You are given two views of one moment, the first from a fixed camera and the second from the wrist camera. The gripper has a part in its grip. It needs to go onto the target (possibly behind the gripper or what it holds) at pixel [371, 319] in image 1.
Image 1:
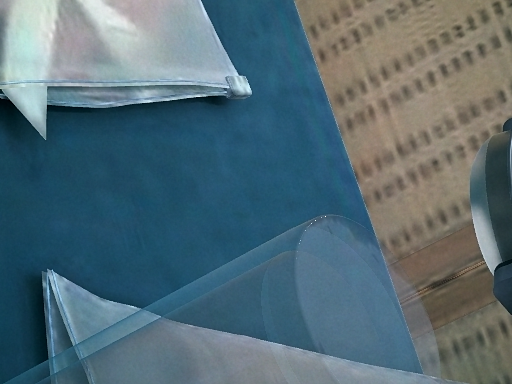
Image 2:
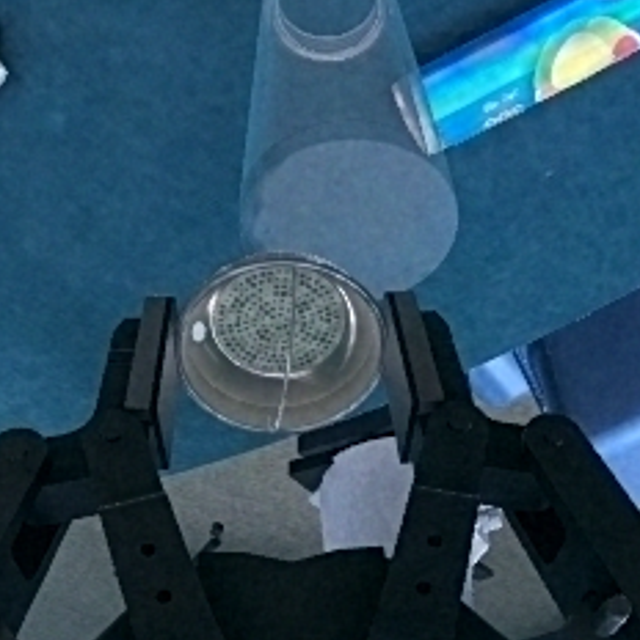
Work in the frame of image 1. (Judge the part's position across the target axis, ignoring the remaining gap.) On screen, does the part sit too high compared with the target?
Yes
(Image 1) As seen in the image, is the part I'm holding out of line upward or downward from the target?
upward
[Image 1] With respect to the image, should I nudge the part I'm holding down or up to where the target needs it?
down
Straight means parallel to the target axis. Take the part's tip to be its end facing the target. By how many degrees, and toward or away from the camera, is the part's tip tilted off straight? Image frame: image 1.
8 degrees, toward the camera.
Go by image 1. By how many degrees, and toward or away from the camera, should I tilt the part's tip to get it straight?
8 degrees, away from the camera.
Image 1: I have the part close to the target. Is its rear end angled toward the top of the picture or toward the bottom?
Bottom
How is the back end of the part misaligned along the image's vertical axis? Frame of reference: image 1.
Tilted down
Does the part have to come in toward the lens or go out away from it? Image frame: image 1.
in
